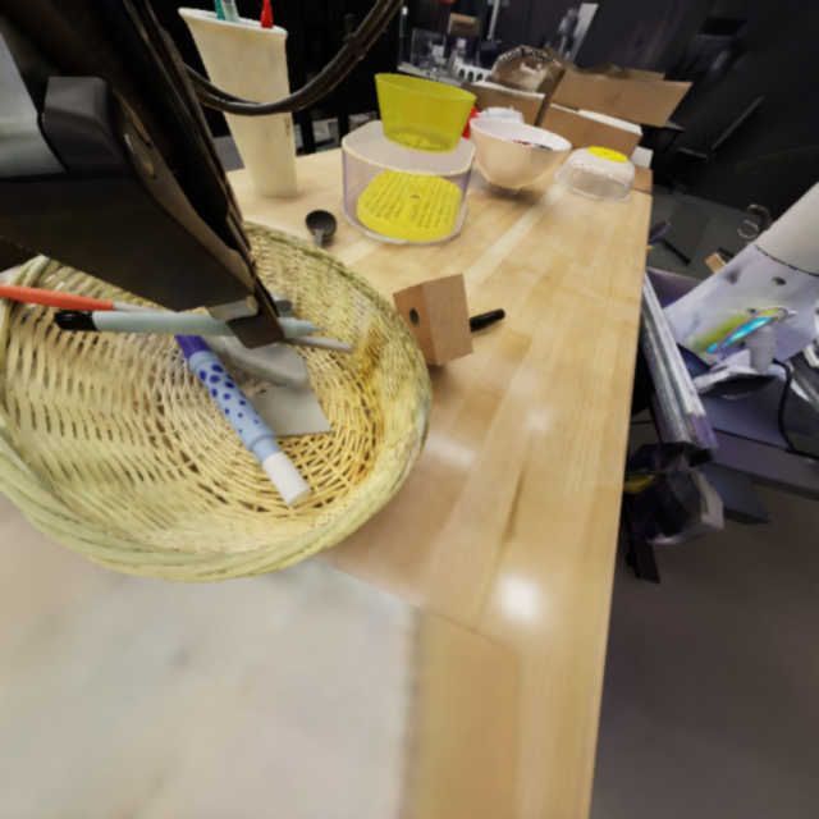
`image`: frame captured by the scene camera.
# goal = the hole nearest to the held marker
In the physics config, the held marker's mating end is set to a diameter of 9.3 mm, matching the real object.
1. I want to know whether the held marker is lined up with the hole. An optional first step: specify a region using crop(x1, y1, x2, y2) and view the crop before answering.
crop(250, 170, 450, 370)
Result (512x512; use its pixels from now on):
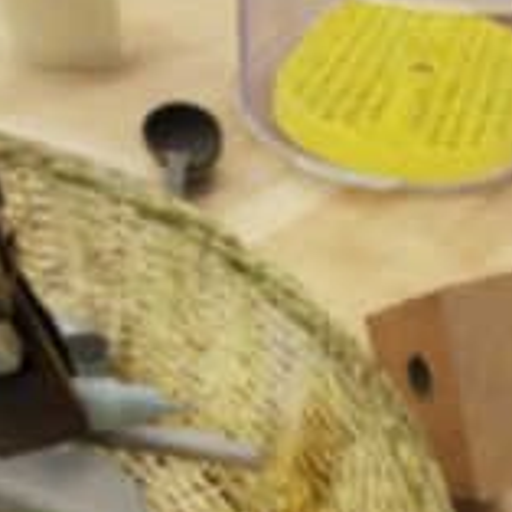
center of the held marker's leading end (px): [190, 407]
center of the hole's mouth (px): [419, 378]
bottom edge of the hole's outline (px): [424, 399]
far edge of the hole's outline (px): [409, 380]
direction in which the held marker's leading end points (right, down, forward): [0.87, -0.12, 0.48]
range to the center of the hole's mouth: 19.0 cm
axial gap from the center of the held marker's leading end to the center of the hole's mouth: 61 mm
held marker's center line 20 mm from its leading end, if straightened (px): [108, 428]
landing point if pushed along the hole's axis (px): [402, 352]
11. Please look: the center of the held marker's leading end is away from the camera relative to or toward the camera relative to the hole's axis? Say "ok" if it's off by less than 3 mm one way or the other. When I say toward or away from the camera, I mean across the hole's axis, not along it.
away
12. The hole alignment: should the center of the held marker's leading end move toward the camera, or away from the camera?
toward
